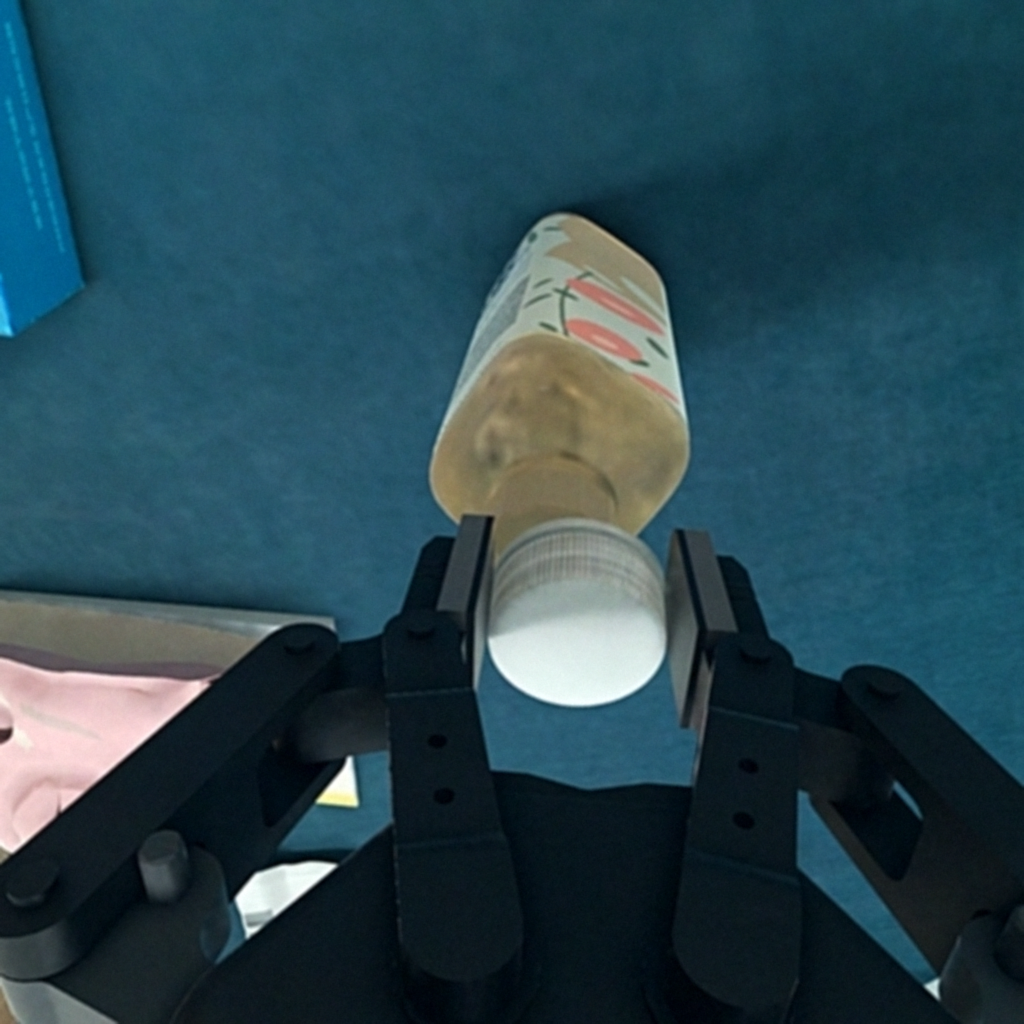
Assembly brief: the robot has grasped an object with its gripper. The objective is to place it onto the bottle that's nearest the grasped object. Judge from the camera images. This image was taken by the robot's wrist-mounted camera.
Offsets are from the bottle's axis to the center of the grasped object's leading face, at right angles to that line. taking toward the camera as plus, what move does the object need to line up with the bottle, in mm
+3.1 mm
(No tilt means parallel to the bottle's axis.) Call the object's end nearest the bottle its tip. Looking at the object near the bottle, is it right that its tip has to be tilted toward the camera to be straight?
No
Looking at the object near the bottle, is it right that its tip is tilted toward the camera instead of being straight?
Yes
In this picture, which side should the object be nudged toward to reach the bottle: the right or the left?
It should be nudged toward the left.
